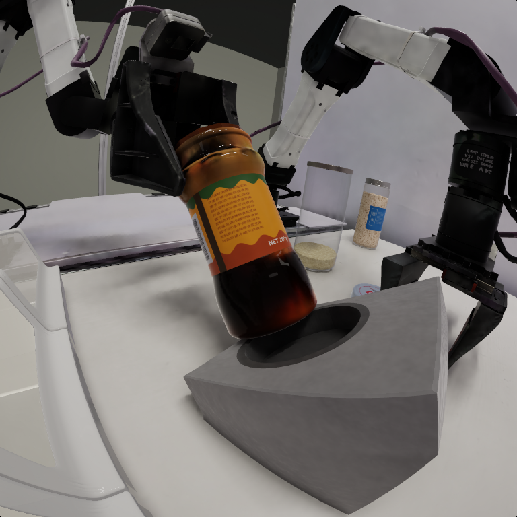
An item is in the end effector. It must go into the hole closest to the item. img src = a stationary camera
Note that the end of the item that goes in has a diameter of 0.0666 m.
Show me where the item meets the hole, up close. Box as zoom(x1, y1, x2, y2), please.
zoom(140, 60, 460, 380)
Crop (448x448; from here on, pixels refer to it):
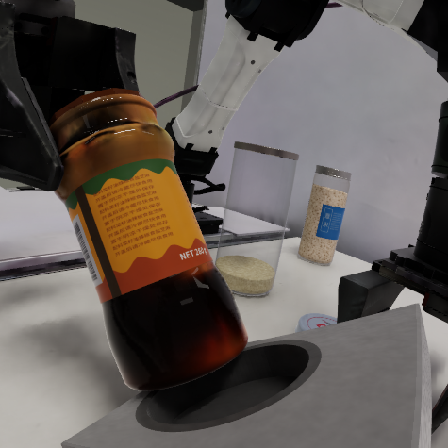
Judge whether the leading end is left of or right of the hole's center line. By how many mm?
13.6 mm left
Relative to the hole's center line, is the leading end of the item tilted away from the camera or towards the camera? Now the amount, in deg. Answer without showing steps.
0.9° towards
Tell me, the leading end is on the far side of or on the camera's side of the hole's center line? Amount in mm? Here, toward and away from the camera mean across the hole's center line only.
36.4 mm to the far side
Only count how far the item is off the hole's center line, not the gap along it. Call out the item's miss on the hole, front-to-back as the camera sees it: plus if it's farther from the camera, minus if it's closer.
+36.4 mm
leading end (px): [188, 365]
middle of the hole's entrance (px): [226, 379]
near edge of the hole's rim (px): [243, 410]
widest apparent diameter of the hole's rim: 171 px
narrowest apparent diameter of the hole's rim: 57 px
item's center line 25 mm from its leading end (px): [171, 319]
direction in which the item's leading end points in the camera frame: [0.36, 0.93, -0.02]
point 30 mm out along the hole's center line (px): [201, 311]
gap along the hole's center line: 1.8 mm
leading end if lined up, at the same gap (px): [225, 375]
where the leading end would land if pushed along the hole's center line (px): [190, 368]
